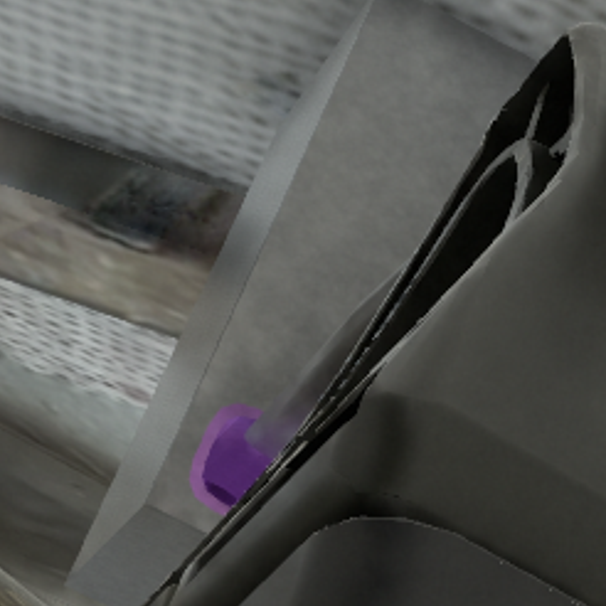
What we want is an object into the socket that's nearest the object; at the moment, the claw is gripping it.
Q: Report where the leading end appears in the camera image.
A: [273, 448]
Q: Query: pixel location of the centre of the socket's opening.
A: [253, 467]
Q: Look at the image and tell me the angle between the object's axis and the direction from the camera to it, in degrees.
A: 31
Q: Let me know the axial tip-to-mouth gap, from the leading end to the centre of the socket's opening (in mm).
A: 2.6
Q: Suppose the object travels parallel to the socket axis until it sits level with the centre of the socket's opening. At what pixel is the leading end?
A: [266, 455]
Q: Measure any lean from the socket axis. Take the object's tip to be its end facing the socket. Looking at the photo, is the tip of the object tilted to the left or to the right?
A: To the left.
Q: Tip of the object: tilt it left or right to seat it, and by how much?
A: Right by 8°
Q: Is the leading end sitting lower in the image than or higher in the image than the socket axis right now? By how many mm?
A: 1.4 mm higher
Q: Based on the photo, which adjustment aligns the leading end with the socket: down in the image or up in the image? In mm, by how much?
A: 1.4 mm down
